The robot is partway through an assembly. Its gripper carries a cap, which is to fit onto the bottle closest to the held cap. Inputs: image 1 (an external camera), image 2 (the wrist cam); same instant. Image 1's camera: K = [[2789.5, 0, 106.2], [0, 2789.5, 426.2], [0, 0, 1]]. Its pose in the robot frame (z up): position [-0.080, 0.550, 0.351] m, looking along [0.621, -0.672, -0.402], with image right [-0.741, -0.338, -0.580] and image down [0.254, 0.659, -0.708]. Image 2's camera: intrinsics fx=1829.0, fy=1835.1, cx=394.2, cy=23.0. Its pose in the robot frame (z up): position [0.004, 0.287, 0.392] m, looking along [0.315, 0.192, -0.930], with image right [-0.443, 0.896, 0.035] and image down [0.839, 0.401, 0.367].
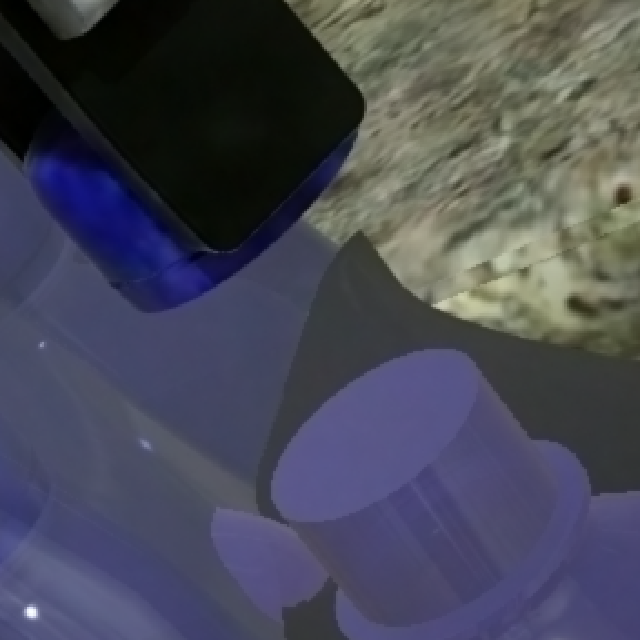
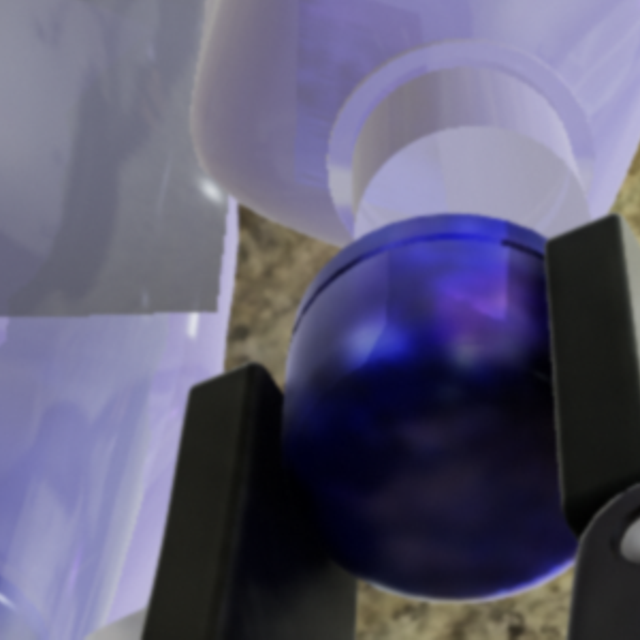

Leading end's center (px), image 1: (242, 207)
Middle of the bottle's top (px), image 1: (372, 433)
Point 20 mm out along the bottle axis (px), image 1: (267, 295)
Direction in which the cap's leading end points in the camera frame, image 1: [0.65, 0.69, 0.33]
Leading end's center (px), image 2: (453, 350)
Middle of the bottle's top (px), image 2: (473, 234)
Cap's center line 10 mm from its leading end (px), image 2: (453, 418)
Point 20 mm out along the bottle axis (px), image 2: (488, 330)
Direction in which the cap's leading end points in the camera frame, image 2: [0.02, -0.45, 0.89]
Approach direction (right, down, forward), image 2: [-0.03, -0.37, 0.93]
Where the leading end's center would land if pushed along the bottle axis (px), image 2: (436, 212)
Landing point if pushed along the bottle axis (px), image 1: (390, 402)
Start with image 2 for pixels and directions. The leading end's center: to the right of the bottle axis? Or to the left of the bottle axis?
Left
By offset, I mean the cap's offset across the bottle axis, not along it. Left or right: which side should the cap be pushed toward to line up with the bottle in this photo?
right
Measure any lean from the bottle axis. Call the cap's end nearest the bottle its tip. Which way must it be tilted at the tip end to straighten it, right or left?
left
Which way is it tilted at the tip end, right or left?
right
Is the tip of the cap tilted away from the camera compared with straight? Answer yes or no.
no
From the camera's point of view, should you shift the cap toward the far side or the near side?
The far side
